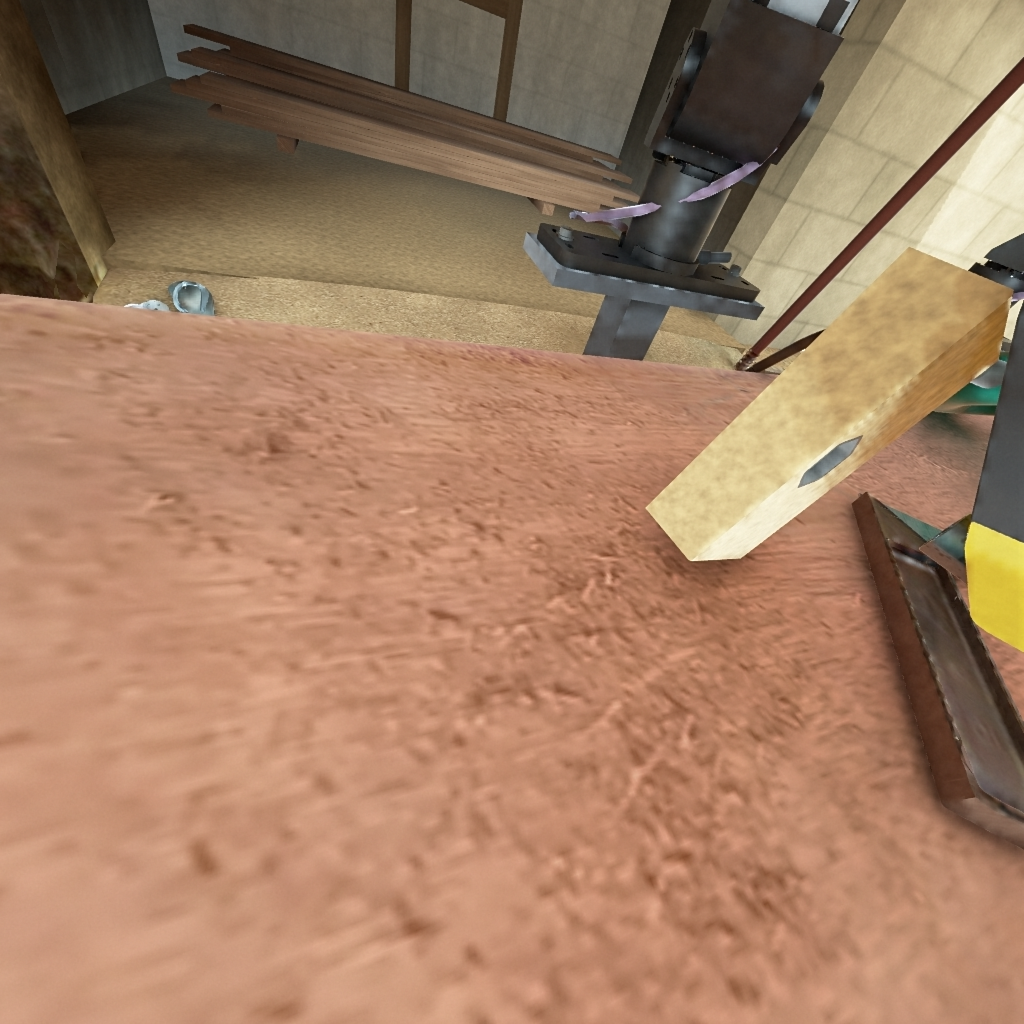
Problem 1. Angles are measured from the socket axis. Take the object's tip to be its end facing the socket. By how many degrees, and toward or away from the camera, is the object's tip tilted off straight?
4 degrees, toward the camera.
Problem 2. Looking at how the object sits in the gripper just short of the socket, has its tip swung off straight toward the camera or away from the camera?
Its tip has swung 4° toward the camera.
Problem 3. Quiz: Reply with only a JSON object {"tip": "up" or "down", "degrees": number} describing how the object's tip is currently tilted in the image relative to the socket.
{"tip": "down", "degrees": 3}
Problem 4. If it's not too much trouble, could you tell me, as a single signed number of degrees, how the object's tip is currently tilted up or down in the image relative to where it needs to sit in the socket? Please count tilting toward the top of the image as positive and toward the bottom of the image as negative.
-3°
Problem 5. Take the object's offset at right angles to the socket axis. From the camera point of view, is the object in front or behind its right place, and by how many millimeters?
Behind, 10 mm
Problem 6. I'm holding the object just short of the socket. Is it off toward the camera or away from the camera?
It's off away from the camera.
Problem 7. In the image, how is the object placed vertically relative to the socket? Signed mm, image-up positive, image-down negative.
+3 mm
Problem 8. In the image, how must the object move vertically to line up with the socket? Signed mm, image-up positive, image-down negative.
-3 mm
